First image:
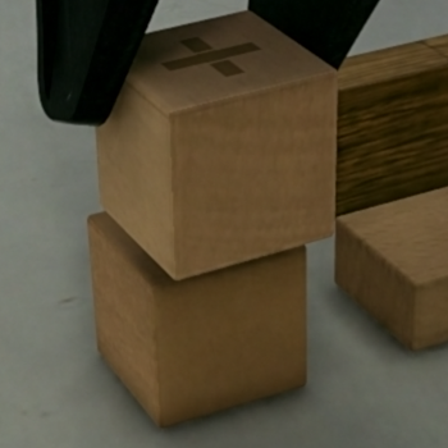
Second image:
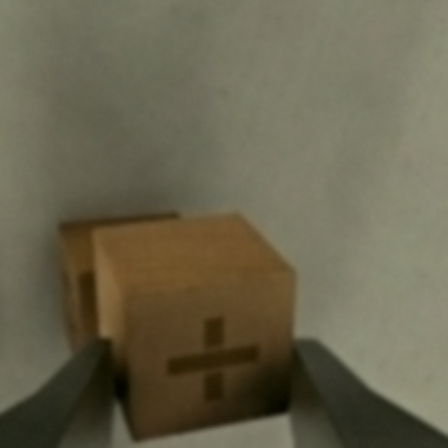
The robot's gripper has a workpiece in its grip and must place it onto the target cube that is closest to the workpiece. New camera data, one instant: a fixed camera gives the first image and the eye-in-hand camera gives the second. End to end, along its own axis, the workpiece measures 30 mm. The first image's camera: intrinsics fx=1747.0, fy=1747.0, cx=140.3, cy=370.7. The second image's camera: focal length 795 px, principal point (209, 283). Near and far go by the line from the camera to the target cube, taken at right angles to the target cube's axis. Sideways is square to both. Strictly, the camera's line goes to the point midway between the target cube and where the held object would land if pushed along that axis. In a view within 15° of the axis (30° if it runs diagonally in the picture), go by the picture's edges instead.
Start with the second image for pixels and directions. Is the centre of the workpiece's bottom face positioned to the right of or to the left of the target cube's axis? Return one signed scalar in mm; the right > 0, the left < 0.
8.1

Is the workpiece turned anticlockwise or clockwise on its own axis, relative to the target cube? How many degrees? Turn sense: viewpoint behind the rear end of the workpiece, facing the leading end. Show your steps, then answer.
Across its leading end, its midline runs from (96, 296) to (238, 276)
Matched to the target cube, that would run from (96, 294) to (238, 278)
So it's rolled about 2° anticlockwise
So: anticlockwise, 2°

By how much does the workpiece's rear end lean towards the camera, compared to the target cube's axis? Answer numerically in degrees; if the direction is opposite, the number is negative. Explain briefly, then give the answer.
If it were straight, the workpiece would be seen about 30° from end-on
It's seen about 29° from end-on
Its rear end leans 30 - 29 = 1° nearer to the camera, so its leading end points further from the camera
So: 1

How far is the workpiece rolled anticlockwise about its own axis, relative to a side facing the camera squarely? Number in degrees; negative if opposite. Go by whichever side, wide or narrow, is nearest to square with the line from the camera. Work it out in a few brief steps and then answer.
Across its leading end, its midline runs from (96, 296) to (238, 276)
Square to the camera, that would run from (106, 324) to (232, 248)
So it's rolled about 26° clockwise
So: -26

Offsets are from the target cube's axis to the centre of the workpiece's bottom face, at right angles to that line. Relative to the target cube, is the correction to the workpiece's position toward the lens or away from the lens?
Away from the lens
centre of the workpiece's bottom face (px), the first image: (214, 221)
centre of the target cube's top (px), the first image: (194, 229)
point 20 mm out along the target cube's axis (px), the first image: (189, 127)
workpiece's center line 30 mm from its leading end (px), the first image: (211, 56)
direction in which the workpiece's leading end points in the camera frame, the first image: [0.04, 0.83, 0.55]
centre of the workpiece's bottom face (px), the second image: (169, 286)
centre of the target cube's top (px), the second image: (148, 327)
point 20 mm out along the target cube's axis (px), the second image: (172, 374)
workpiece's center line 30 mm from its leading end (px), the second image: (214, 359)
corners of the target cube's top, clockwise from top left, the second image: (76, 271), (216, 257), (211, 376), (82, 395)
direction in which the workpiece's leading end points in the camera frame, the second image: [-0.30, -0.42, 0.86]
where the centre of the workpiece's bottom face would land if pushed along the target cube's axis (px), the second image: (158, 268)
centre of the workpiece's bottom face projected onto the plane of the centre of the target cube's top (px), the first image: (216, 266)
